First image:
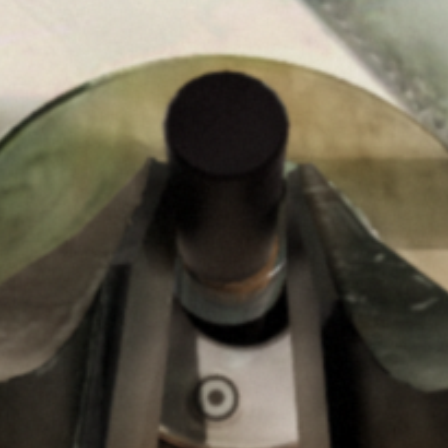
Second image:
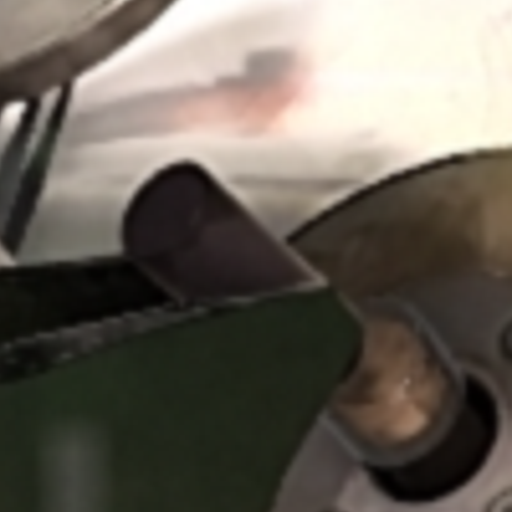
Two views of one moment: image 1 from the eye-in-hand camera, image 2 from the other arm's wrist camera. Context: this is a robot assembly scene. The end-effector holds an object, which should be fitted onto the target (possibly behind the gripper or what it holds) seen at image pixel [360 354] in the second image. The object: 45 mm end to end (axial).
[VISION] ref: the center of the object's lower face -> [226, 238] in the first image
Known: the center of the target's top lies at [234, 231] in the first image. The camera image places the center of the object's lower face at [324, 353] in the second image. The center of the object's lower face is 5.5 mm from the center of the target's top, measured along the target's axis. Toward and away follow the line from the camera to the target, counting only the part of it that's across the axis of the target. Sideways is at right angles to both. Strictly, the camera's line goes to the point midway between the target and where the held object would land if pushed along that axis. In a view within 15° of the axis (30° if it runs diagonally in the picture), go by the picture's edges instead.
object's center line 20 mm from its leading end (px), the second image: [255, 292]
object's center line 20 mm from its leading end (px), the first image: [226, 194]
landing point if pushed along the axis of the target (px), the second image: [338, 370]
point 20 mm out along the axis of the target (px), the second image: [308, 286]
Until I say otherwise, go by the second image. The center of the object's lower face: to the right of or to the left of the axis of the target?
left
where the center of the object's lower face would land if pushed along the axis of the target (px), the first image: [224, 251]
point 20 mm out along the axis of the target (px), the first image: [245, 177]
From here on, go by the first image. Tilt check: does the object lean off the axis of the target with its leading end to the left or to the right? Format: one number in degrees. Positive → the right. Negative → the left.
3.9
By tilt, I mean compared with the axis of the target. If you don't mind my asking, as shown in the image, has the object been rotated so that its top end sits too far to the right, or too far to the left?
Its top end sits 3.9° too far to the left.
